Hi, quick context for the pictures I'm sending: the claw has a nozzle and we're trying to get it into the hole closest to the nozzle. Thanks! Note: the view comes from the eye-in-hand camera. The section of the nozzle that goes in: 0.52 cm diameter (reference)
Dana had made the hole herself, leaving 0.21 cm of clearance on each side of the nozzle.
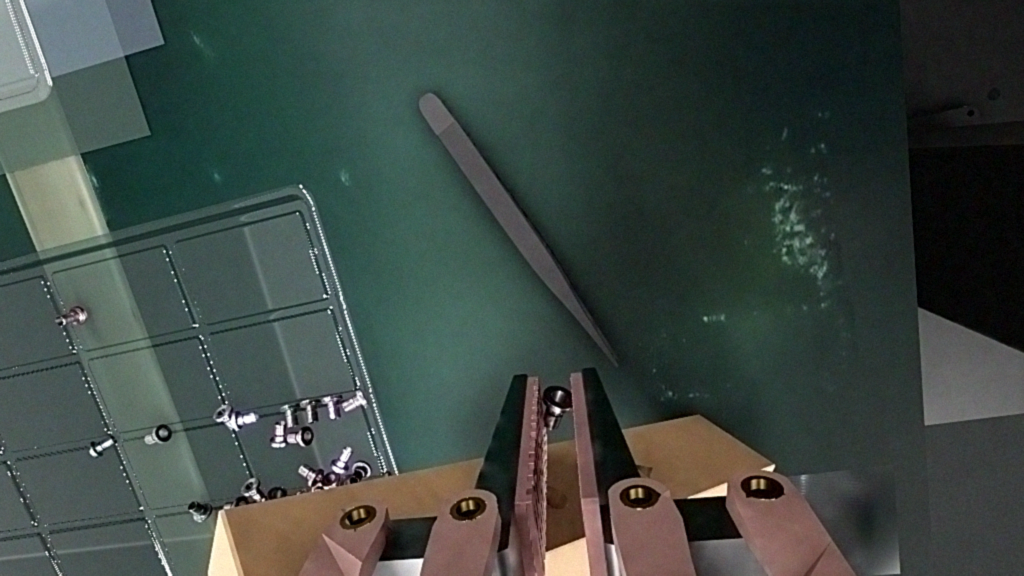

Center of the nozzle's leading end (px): (550, 423)
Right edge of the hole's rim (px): (568, 504)
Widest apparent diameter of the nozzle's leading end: 18 px
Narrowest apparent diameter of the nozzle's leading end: 12 px
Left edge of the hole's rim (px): (536, 490)
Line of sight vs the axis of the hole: 56.2 degrees
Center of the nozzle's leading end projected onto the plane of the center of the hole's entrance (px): (530, 477)
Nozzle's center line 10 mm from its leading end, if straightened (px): (561, 392)
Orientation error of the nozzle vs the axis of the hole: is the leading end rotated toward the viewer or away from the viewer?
Away
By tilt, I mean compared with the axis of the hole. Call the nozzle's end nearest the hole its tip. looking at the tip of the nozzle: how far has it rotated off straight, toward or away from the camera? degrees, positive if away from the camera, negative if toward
+14.9°
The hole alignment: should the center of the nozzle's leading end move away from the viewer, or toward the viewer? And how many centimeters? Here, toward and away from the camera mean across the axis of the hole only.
0.49 cm toward
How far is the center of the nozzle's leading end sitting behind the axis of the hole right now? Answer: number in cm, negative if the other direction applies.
0.49
